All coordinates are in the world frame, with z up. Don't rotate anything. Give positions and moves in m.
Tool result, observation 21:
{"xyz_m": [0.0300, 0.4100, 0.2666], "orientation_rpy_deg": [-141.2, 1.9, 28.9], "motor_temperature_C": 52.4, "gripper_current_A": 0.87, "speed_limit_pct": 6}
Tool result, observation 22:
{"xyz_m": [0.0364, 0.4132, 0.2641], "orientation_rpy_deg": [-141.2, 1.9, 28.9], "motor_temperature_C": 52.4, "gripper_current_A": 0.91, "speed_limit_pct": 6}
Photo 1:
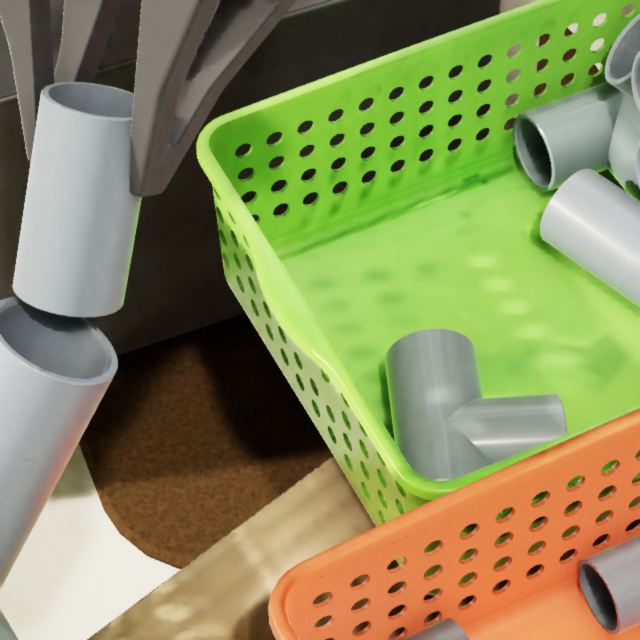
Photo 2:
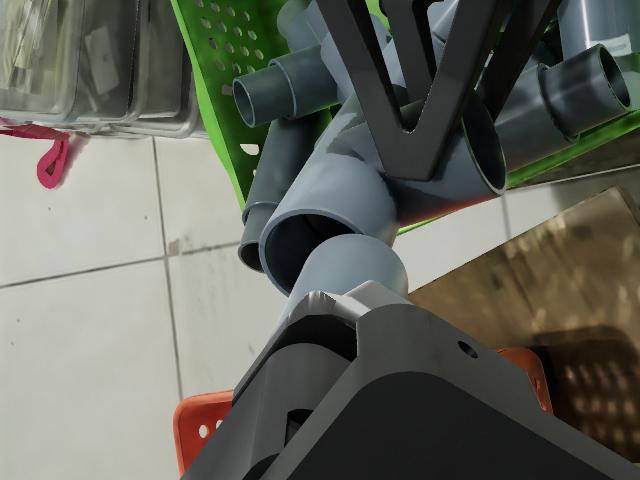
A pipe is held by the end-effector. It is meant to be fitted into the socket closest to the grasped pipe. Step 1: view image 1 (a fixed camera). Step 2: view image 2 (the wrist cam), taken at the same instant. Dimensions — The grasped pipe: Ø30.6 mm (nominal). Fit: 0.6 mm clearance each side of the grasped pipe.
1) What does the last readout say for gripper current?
0.91 A
